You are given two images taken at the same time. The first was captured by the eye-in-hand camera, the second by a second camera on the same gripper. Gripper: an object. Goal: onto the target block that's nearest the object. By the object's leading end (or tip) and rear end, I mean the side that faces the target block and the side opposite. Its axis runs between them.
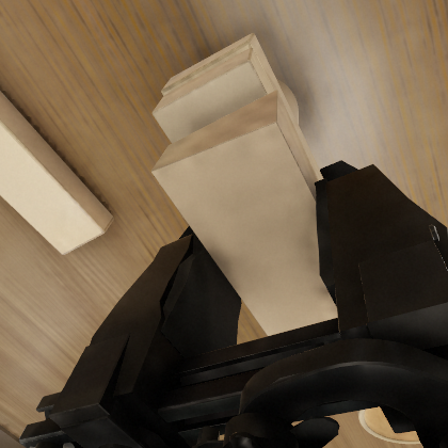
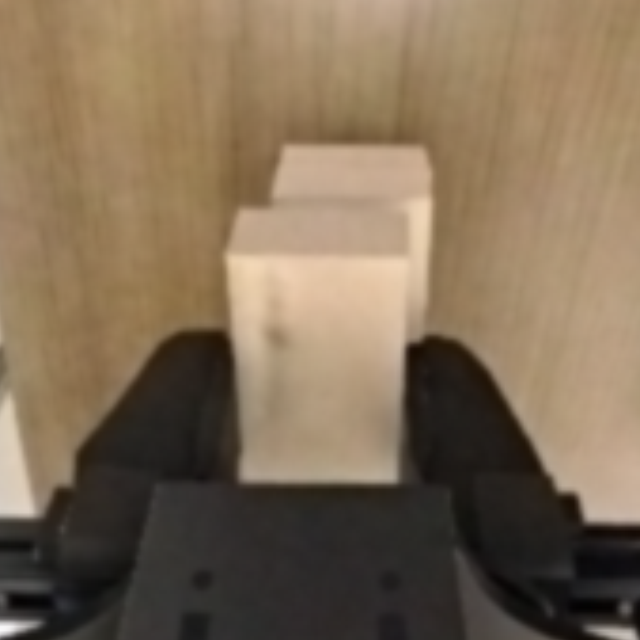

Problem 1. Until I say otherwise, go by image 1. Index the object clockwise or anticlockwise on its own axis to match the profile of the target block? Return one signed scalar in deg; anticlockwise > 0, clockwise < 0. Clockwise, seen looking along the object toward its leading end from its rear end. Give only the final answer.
+1.0
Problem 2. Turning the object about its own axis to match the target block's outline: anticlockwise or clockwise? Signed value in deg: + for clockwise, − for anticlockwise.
-1.0
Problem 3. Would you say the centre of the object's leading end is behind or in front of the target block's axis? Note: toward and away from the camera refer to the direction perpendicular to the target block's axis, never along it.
Behind
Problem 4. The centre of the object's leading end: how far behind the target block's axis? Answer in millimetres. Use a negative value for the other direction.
+2.2
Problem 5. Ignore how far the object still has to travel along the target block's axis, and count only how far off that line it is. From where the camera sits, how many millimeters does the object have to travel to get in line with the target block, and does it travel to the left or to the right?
7.8 mm, to the left
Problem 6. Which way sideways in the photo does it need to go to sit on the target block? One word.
left
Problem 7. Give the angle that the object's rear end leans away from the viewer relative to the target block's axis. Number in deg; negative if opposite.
-0.6
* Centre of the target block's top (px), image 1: x=253, y=183
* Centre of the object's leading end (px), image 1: x=277, y=222
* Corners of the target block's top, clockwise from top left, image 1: x=149, y=112, x=248, y=54, x=342, y=243, x=256, y=273
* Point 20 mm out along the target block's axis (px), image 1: x=246, y=220
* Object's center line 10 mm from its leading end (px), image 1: x=276, y=244
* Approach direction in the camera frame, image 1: [0.11, -0.59, 0.80]
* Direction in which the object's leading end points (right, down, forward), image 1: [0.11, -0.58, 0.81]
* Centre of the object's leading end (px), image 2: x=322, y=356
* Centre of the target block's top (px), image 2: x=351, y=334
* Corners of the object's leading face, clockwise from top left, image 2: x=236, y=207, x=409, y=210, x=392, y=477, x=252, y=474
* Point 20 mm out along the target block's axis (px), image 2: x=351, y=398
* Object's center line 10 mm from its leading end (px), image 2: x=320, y=391
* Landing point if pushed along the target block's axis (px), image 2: x=324, y=309
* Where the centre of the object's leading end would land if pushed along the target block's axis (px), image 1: x=279, y=192
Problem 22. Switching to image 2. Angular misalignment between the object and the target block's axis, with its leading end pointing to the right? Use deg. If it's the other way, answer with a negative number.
+0.4
